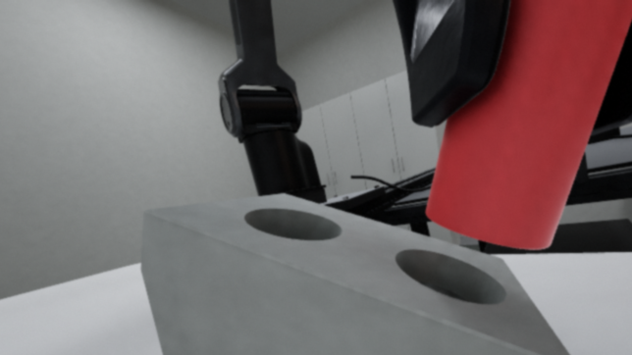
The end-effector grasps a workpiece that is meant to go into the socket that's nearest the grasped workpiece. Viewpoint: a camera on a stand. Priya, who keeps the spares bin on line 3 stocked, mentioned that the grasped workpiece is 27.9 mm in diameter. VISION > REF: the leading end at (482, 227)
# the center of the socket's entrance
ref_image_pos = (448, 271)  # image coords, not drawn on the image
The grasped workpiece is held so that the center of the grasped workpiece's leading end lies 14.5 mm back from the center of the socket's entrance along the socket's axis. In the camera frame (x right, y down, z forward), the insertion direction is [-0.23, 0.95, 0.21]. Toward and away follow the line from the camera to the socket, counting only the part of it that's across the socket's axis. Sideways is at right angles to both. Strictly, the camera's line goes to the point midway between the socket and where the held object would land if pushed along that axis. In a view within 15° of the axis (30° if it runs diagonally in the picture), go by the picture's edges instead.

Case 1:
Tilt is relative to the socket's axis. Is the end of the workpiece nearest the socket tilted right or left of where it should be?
right
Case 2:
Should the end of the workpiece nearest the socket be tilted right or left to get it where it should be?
left
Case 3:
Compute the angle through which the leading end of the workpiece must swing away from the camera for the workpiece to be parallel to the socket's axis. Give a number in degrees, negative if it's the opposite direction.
-3
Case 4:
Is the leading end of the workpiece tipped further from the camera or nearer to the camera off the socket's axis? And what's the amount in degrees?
3° further
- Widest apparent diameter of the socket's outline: 118 px
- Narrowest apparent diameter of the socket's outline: 38 px
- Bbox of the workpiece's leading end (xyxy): [425, 210, 549, 251]
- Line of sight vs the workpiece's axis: 79°
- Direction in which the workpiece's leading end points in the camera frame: [-0.17, 0.96, 0.24]
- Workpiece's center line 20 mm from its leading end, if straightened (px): (510, 144)
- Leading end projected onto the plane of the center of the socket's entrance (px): (464, 280)
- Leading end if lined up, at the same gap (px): (464, 220)
